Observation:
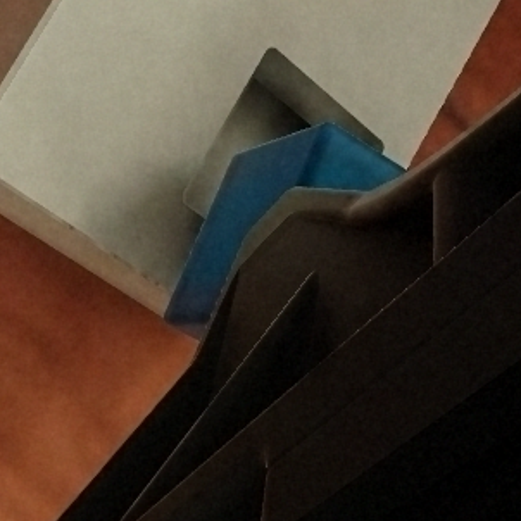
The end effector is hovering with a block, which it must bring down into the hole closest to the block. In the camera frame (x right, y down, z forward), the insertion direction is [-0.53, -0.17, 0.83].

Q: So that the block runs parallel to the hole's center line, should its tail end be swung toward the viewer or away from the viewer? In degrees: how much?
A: 7° away

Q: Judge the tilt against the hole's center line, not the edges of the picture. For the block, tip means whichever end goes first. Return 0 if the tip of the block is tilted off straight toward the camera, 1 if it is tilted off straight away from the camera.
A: 1

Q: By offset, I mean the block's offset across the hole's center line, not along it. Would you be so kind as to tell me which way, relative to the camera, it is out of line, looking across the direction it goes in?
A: Toward the camera

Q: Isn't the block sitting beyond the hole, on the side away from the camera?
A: No

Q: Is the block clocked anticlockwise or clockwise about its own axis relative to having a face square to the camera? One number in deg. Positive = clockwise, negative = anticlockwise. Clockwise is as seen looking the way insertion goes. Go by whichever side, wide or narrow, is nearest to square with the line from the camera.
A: 32

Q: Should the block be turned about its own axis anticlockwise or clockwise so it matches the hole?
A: clockwise

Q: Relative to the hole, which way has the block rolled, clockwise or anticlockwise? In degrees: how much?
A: 4° anticlockwise

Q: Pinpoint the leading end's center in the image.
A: (272, 277)

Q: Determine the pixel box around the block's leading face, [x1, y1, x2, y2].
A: [157, 150, 376, 400]

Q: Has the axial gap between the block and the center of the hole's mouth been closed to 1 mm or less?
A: no

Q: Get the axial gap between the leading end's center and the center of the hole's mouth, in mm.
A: 13

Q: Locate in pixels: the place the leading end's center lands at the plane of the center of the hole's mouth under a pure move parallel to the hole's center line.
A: (233, 266)

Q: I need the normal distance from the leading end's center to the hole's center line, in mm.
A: 20
